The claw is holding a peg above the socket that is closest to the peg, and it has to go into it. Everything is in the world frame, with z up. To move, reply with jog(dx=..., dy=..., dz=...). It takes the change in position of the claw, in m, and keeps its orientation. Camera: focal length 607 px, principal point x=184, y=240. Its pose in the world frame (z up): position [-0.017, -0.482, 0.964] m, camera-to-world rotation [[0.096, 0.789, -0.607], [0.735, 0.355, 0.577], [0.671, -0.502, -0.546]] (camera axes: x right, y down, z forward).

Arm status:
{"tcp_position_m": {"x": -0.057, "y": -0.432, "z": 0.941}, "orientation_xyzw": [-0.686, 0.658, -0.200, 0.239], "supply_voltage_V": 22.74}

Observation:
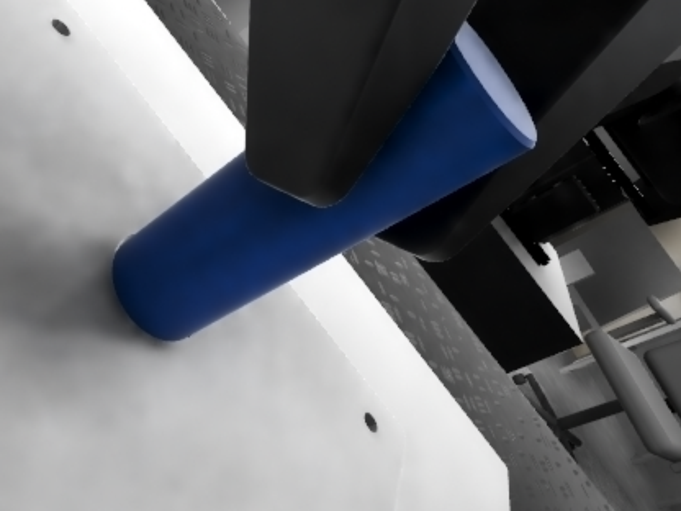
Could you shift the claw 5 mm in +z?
jog(dx=0.000, dy=0.000, dz=0.005)

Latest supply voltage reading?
22.74 V
